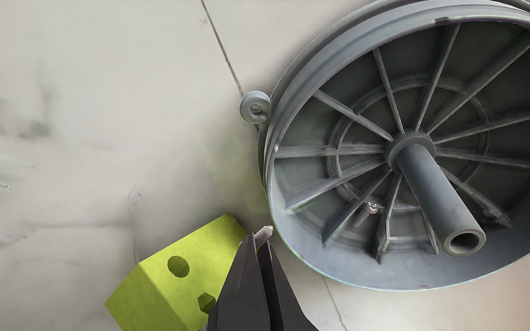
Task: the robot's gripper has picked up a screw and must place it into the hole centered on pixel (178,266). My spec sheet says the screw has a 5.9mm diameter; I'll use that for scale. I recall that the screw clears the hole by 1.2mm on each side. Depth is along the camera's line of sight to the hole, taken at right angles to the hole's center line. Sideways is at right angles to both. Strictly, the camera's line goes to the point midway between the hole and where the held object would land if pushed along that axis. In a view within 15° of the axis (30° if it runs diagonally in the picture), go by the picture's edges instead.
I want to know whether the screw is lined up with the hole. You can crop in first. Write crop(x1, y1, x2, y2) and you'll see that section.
crop(120, 141, 310, 331)
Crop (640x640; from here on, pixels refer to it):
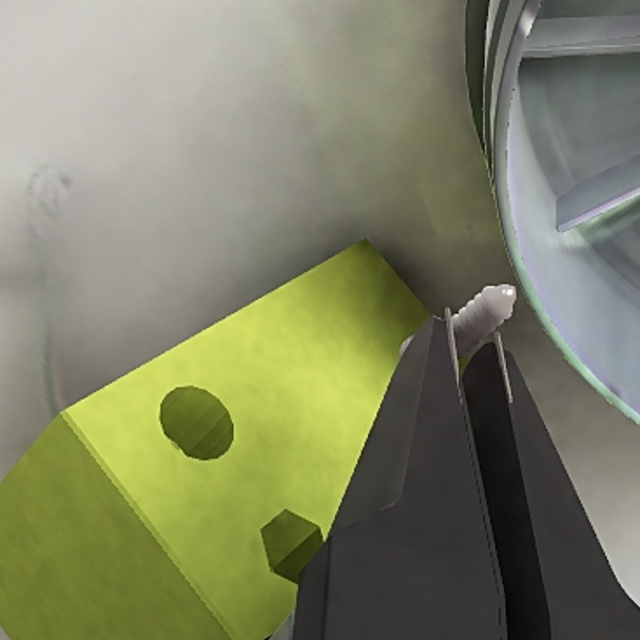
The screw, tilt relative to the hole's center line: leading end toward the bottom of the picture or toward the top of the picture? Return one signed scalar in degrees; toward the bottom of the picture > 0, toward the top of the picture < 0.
-1
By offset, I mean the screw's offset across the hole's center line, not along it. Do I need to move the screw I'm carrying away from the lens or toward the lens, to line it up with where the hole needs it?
I need to move it toward the lens.
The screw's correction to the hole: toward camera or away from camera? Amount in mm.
Toward camera, 3.6 mm.
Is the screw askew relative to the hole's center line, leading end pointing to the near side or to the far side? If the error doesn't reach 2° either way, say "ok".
Far side
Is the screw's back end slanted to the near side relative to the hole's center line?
Yes
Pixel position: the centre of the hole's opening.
[197, 422]
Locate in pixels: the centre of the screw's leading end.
[419, 370]
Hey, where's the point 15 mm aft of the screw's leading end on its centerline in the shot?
[513, 288]
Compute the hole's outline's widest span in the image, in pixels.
84 px
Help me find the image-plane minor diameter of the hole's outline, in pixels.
65 px
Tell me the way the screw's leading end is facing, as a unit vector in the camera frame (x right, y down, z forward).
[-0.59, 0.61, 0.53]
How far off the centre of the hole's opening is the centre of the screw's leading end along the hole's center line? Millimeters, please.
22.4 mm
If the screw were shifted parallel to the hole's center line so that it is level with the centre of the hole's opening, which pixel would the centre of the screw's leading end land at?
[294, 486]
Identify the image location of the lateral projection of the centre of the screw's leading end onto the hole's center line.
[315, 297]
